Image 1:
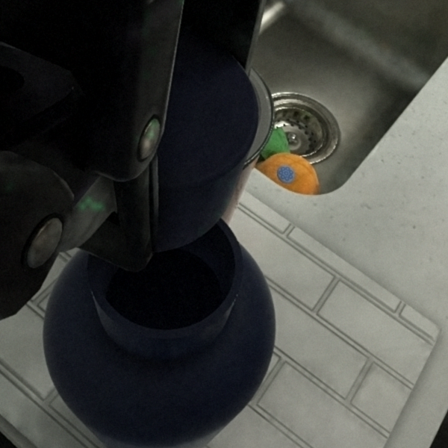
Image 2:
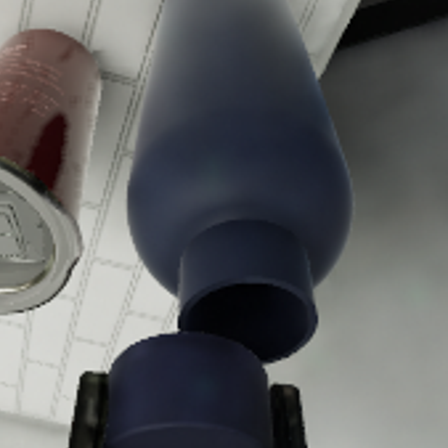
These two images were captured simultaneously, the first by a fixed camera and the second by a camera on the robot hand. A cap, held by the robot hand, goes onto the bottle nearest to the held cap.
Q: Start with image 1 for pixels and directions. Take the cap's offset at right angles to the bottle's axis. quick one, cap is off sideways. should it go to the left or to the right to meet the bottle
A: to the right

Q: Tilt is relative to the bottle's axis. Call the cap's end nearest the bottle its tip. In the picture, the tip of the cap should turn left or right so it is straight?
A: right

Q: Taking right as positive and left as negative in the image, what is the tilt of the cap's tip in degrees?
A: -4°

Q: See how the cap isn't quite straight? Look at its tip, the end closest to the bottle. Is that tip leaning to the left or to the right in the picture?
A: Left

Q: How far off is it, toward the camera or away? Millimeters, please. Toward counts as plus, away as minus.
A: -19.1 mm
